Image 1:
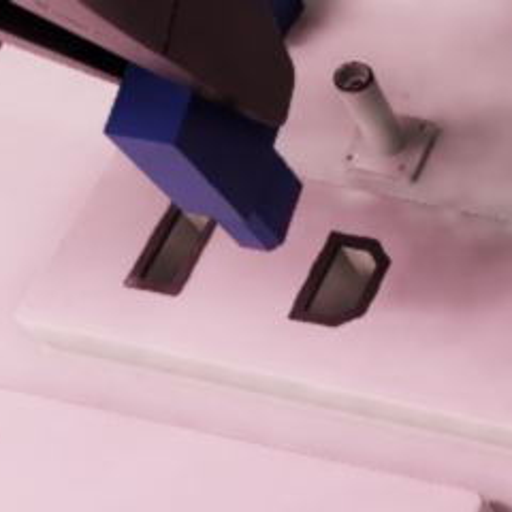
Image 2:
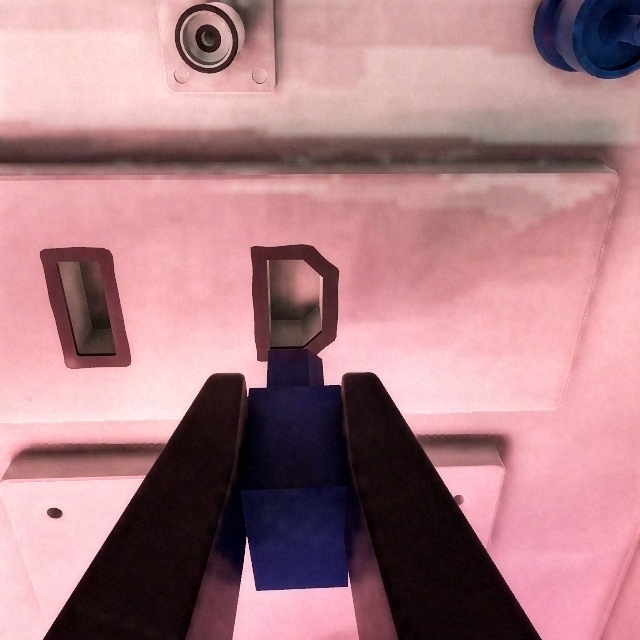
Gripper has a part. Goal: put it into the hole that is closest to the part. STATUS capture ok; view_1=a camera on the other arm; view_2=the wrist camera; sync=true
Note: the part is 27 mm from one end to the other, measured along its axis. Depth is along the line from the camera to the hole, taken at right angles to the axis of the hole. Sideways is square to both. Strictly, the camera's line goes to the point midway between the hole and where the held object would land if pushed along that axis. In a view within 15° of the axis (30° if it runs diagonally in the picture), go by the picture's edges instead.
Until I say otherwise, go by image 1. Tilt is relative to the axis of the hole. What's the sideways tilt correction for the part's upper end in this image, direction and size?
Right, 6.2°
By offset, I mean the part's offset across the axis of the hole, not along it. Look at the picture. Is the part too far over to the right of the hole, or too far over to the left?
left
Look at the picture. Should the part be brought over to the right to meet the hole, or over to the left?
right
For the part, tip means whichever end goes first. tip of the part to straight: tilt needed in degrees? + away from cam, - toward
-4.3°
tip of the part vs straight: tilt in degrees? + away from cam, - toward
+4.3°
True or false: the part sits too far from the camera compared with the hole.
False
